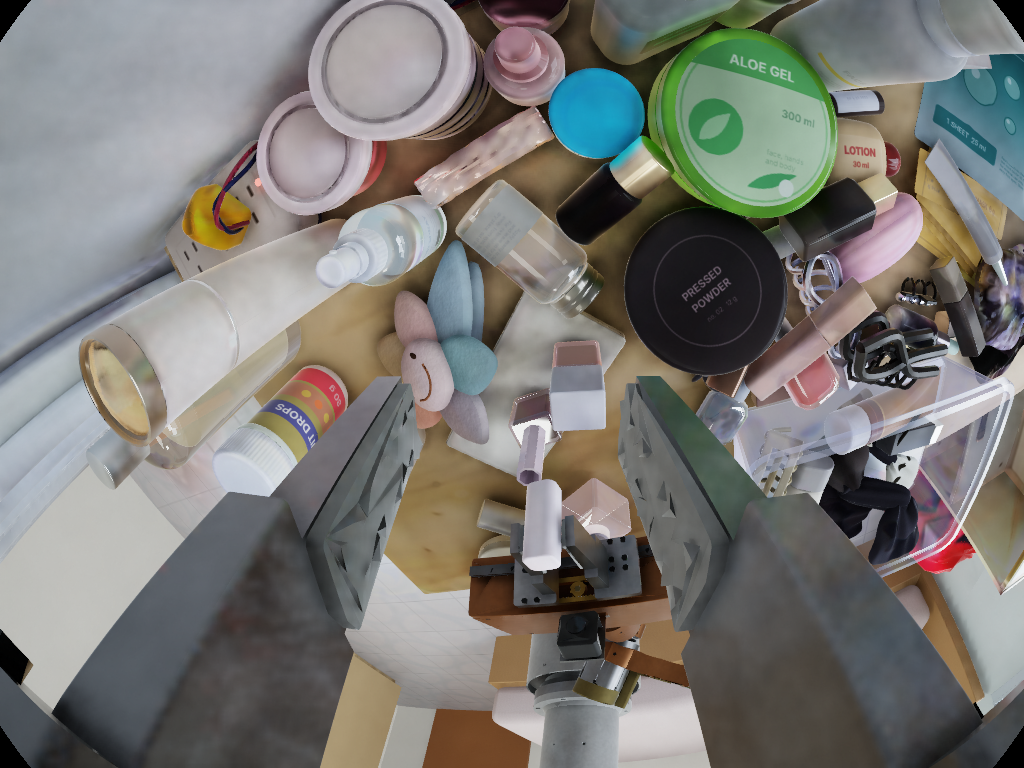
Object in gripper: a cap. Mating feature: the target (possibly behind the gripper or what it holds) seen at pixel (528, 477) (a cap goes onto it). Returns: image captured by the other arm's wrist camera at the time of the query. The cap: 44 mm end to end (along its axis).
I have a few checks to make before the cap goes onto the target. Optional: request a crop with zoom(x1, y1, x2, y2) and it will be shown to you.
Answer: zoom(450, 420, 600, 570)
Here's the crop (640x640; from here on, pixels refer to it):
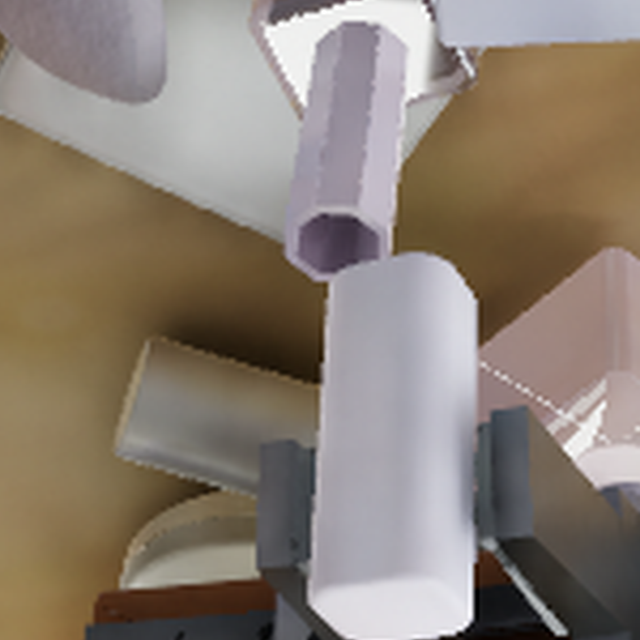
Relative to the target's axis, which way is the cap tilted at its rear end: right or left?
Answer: Right
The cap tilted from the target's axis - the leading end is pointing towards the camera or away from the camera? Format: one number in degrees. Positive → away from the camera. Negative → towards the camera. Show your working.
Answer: If it were straight, the cap would be seen about 44° from end-on
It's seen about 55° from end-on
Its rear end leans 55 - 44 = 11° away from the camera, so its leading end points towards the camera
=> -11
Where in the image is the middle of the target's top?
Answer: (337, 245)
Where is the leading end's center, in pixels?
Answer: (402, 293)
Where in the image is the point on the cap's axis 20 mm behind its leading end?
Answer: (398, 433)
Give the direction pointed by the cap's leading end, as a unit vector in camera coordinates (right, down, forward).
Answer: [0.07, -0.66, 0.75]
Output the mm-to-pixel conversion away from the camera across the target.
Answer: 5.7
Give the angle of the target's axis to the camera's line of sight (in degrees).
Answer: 43
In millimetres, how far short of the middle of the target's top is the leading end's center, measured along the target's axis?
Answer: 9.1 mm
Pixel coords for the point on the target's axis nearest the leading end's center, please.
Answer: (329, 294)
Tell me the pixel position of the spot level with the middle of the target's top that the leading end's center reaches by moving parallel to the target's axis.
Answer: (407, 244)
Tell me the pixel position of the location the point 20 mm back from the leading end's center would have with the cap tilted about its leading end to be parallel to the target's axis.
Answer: (390, 413)
